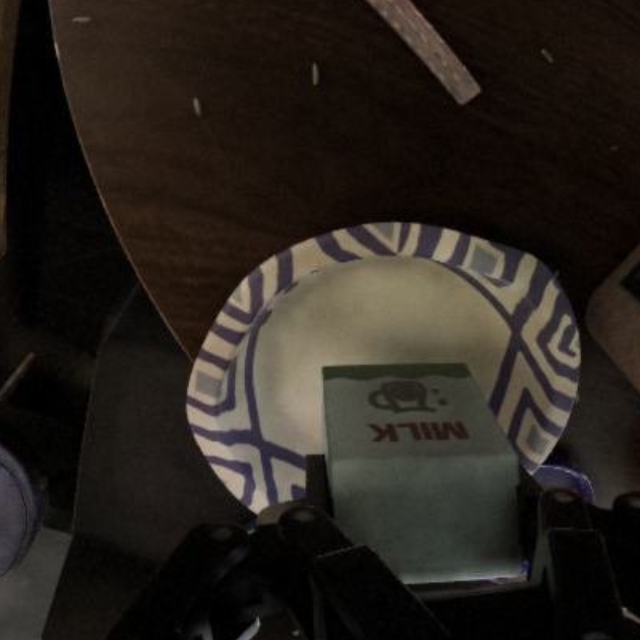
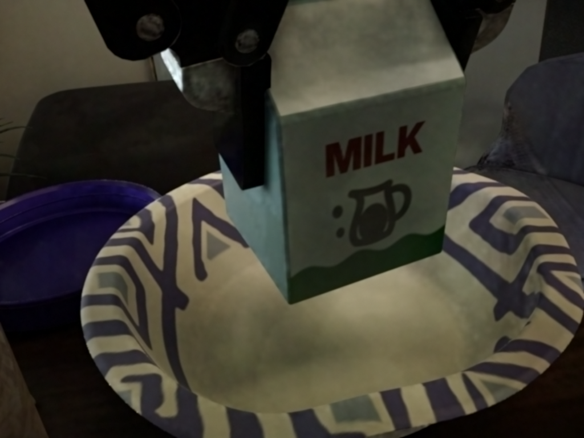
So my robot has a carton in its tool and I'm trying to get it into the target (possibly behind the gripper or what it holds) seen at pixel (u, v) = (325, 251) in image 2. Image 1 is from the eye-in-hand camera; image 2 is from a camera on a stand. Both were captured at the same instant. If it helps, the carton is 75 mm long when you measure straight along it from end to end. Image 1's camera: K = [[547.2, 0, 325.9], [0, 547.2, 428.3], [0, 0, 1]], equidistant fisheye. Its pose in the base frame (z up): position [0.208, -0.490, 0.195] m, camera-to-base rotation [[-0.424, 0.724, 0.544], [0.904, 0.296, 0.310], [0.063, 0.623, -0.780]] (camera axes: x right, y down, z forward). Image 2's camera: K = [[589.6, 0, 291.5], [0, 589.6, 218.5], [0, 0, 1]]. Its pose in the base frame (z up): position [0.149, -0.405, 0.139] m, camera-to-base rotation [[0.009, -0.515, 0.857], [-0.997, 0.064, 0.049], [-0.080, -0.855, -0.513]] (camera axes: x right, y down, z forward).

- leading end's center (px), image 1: (389, 422)
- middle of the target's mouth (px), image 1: (393, 411)
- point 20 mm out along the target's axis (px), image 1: (403, 446)
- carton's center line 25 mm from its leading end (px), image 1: (400, 464)
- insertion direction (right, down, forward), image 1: [-0.06, -0.62, 0.78]
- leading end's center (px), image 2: (329, 235)
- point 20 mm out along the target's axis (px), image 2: (322, 196)
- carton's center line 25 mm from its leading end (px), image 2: (328, 165)
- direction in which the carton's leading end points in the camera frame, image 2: [0.04, 0.82, 0.57]
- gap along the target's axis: 4.6 mm
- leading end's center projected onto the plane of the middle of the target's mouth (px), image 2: (329, 247)
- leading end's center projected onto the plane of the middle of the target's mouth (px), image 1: (387, 414)
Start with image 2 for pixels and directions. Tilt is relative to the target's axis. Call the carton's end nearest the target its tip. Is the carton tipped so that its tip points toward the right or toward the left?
Its tip points toward the left.
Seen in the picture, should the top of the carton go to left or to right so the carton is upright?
left
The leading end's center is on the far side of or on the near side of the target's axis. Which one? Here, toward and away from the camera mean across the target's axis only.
far side
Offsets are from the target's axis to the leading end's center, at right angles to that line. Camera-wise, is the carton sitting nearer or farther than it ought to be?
farther
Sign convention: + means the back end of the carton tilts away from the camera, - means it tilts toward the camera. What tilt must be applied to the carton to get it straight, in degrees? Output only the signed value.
+3
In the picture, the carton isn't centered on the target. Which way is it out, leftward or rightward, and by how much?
Rightward, 1.4 mm
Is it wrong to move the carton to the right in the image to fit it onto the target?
Yes
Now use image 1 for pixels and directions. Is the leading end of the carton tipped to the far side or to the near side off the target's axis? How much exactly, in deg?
4° to the far side
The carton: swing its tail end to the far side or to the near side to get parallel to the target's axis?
far side
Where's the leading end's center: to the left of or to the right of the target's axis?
left
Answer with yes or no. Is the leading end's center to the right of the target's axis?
no
